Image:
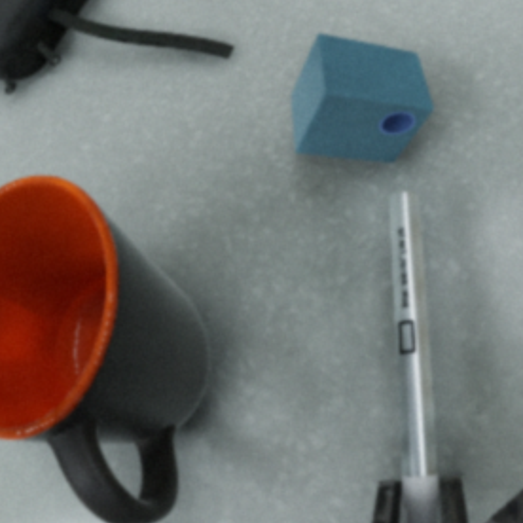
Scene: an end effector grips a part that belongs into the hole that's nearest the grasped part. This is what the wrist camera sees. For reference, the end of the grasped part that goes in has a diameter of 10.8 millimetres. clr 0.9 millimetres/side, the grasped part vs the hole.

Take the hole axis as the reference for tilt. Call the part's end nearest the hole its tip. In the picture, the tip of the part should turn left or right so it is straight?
left

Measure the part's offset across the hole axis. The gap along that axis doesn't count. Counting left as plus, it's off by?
3.7 mm
